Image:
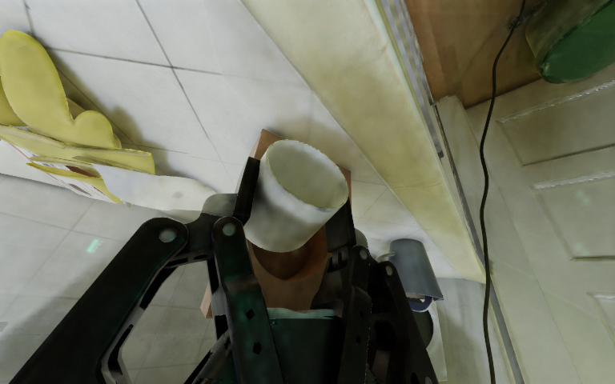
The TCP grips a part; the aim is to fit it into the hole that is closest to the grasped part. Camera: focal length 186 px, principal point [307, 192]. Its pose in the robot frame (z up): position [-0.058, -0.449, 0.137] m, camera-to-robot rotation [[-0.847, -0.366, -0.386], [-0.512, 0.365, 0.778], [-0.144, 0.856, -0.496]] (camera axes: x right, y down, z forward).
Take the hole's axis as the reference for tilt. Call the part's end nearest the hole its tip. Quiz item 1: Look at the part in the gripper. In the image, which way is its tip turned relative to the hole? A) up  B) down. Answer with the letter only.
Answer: B
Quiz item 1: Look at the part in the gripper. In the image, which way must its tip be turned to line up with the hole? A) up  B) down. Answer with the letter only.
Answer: A
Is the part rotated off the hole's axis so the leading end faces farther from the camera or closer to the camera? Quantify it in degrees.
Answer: closer, 7°
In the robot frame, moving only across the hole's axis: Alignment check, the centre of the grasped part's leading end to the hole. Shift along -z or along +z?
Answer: +z
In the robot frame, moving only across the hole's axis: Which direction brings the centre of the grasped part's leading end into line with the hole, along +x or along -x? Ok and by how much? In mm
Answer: -x, 21.3 mm
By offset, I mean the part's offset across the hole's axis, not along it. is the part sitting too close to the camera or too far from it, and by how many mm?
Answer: too close to the camera, 9.0 mm
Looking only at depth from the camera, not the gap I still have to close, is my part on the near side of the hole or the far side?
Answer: It's on the near side.
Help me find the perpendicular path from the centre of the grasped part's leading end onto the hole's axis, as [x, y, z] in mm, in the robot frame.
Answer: [-21.3, 0.0, 10.3]
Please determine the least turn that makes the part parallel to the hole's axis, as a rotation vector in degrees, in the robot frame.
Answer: [-12, 0, -2]
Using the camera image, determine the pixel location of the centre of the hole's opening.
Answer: [293, 238]
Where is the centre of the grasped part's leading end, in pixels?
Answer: [275, 215]
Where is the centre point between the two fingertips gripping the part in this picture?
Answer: [296, 179]
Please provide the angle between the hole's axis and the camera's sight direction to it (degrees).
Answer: 29°
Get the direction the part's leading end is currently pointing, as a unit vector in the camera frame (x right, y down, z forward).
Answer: [-0.50, 0.55, 0.67]
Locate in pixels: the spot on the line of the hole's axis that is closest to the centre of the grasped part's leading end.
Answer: [297, 236]
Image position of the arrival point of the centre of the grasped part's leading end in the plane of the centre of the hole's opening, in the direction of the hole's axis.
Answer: [272, 218]
